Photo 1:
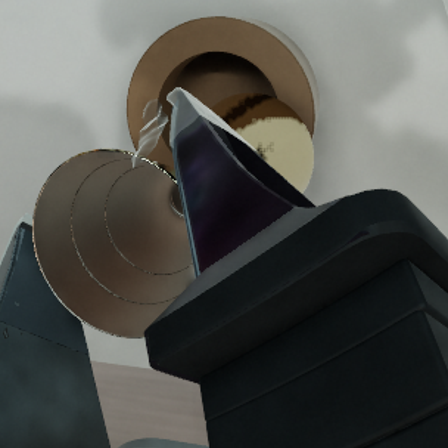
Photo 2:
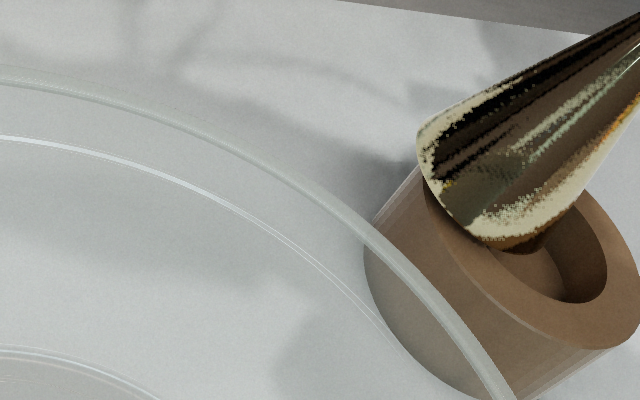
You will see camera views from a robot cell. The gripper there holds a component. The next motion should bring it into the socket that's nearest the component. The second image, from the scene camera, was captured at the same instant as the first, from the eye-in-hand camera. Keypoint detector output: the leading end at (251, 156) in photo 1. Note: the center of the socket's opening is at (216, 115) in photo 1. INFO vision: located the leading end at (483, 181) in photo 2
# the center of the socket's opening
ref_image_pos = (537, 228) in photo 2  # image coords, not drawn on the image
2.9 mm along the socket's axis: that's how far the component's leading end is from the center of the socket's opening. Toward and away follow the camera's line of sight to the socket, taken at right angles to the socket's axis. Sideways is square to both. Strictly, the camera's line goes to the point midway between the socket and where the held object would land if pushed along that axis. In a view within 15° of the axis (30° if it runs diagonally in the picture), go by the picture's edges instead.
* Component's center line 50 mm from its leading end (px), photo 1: (215, 180)
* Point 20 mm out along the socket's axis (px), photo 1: (205, 123)
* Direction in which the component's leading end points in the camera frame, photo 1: [0.42, -0.16, 0.89]
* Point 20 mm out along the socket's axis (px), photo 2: (581, 188)
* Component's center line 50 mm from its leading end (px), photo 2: (612, 72)
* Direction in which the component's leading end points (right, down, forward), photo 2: [-0.52, 0.55, 0.65]
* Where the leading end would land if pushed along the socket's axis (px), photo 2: (478, 187)
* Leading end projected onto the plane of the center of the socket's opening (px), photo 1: (252, 154)

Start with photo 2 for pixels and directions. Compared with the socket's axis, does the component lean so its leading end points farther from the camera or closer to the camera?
Closer

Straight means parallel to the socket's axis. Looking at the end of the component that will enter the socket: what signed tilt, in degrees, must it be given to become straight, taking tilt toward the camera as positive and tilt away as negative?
-2°

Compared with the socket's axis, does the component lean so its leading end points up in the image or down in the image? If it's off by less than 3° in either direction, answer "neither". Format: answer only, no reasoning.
Up

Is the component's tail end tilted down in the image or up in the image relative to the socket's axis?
Down

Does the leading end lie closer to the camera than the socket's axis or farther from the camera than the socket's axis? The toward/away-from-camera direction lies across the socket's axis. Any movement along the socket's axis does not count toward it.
Closer

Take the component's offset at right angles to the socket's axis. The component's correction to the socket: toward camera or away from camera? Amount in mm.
Away from camera, 6.1 mm.

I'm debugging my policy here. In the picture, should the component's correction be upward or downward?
Downward

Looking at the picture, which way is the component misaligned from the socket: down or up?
Up
